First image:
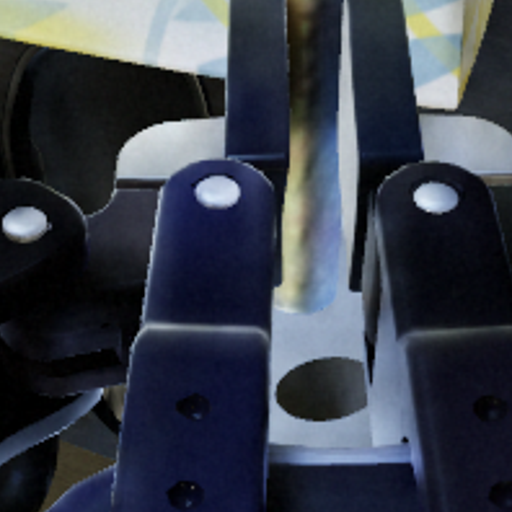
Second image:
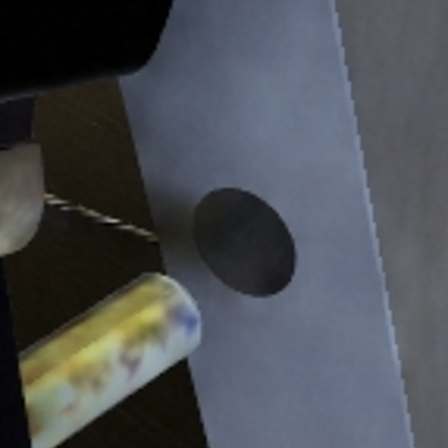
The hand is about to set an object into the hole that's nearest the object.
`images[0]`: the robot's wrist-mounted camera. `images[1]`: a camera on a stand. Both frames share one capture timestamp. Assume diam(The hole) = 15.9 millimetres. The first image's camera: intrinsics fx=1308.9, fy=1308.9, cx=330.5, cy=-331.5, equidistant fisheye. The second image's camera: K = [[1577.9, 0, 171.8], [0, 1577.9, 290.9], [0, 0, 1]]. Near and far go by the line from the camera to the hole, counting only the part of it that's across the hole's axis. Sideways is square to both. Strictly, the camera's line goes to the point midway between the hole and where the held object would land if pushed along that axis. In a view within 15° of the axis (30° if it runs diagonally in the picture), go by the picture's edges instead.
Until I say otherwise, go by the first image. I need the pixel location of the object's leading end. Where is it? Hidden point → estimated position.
(299, 296)
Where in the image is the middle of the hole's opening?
(327, 388)
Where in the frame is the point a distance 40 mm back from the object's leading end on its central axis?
(308, 55)
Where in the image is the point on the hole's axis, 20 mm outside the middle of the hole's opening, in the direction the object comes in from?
(308, 286)
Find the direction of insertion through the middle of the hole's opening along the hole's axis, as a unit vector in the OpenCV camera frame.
[0.13, 0.98, 0.14]
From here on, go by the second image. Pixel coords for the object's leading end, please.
(173, 309)
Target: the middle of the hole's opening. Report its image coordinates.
(243, 243)
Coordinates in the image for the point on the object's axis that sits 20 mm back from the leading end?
(53, 388)
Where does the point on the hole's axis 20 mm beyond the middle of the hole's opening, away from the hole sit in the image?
(157, 316)
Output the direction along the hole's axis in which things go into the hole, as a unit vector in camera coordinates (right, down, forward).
[0.56, -0.47, 0.68]
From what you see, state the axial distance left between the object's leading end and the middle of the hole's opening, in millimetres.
18.6 mm
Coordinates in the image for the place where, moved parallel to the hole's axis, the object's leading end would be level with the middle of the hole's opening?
(252, 240)
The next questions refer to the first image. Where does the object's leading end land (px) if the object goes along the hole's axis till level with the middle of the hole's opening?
(316, 391)
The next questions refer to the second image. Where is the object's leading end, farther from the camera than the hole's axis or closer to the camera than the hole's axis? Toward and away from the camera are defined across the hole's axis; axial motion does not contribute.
Closer
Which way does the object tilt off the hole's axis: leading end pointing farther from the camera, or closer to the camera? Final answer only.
Closer
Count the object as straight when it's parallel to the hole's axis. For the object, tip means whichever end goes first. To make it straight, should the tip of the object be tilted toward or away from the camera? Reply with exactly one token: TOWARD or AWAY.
AWAY
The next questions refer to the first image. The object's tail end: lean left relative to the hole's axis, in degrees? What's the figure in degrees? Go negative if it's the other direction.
-10
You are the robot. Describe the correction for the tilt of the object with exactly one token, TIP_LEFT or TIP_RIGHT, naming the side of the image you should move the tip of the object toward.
TIP_RIGHT
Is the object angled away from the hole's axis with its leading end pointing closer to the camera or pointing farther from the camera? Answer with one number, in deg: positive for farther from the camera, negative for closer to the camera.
+1
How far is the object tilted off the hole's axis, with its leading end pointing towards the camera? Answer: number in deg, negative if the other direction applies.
-1
